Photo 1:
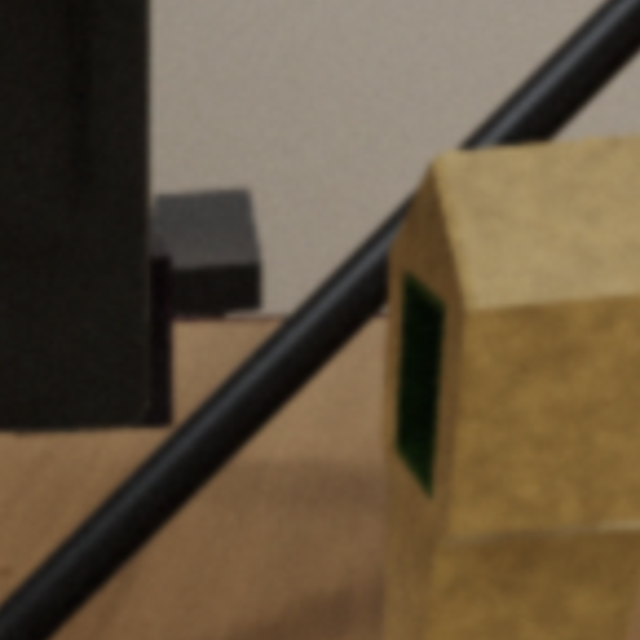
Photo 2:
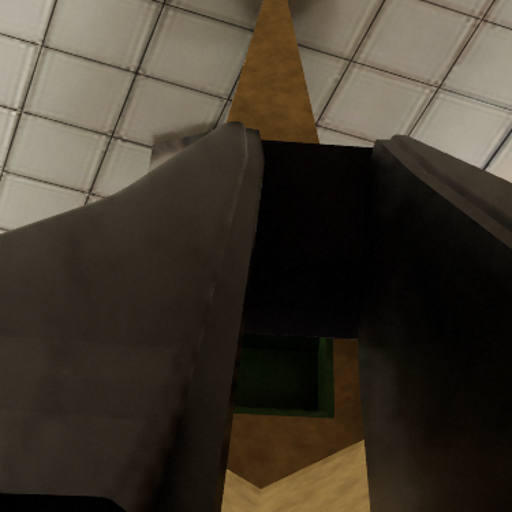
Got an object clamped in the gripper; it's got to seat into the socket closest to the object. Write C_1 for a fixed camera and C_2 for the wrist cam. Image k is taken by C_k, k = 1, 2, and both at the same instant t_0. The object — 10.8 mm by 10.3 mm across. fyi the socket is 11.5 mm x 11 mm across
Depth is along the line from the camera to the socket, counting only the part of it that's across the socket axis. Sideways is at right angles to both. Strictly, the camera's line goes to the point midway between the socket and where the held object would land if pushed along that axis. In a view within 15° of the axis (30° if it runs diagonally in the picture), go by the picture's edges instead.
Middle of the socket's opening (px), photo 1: (417, 383)
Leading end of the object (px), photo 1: (168, 327)
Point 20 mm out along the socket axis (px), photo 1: (138, 409)
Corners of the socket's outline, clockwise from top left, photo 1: (405, 280), (442, 313), (430, 488), (396, 442)
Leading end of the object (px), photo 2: (298, 282)
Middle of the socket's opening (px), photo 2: (264, 356)
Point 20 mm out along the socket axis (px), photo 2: (283, 216)
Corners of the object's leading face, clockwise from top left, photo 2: (234, 227), (362, 236), (366, 340), (228, 333)
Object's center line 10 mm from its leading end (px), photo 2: (311, 204)
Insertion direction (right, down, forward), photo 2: [-0.11, 0.74, 0.67]
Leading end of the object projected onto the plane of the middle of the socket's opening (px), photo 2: (279, 402)
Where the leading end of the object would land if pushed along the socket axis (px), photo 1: (417, 304)
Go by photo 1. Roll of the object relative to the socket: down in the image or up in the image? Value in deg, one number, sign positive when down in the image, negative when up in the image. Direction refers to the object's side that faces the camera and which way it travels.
0
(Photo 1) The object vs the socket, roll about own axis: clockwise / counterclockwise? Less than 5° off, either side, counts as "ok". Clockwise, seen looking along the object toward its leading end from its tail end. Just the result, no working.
ok
